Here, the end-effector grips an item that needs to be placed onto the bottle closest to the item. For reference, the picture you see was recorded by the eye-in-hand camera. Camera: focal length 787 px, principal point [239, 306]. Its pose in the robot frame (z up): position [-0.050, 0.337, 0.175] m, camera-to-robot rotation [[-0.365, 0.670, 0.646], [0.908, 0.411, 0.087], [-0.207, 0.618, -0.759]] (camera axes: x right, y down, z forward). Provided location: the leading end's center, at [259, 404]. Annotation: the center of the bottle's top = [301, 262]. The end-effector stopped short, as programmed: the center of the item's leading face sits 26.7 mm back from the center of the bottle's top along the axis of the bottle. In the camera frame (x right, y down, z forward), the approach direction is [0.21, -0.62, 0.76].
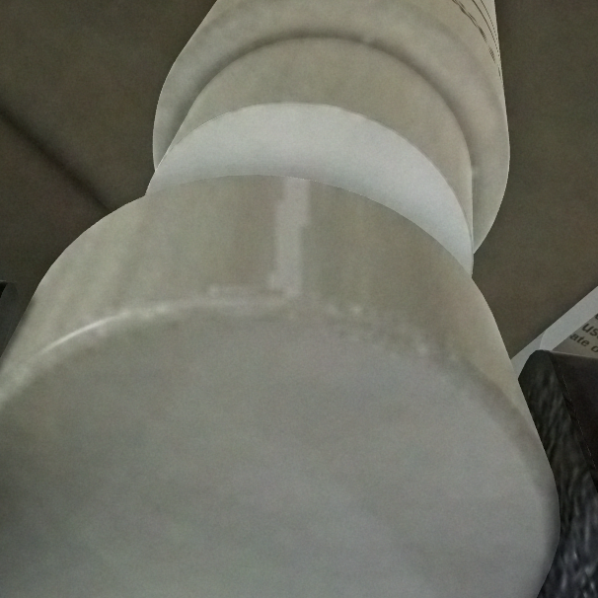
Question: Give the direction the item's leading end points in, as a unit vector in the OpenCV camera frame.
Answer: [0.05, -0.53, 0.85]
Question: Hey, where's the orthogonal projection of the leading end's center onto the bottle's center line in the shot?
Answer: [259, 423]
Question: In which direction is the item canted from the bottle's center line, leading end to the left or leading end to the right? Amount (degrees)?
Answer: 7° left
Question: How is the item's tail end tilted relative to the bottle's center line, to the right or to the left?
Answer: Right
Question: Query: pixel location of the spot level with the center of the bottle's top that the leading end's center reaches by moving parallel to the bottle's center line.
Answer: [301, 245]
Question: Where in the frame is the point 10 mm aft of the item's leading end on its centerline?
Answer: [255, 480]
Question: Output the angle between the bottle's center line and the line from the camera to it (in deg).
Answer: 36
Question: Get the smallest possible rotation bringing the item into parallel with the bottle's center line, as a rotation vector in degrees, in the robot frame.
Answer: [5, 10, 0]
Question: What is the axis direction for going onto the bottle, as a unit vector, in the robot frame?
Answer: [0.00, 0.00, -1.00]
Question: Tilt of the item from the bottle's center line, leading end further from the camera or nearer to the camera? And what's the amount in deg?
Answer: 8° further
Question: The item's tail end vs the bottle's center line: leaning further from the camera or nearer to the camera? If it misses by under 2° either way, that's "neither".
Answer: Nearer
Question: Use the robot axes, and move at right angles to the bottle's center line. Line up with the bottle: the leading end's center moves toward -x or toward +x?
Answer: +x
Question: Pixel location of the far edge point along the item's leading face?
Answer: [221, 566]
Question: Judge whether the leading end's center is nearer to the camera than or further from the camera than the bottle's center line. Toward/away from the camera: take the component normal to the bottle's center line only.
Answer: Nearer
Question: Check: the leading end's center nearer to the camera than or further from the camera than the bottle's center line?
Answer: Nearer
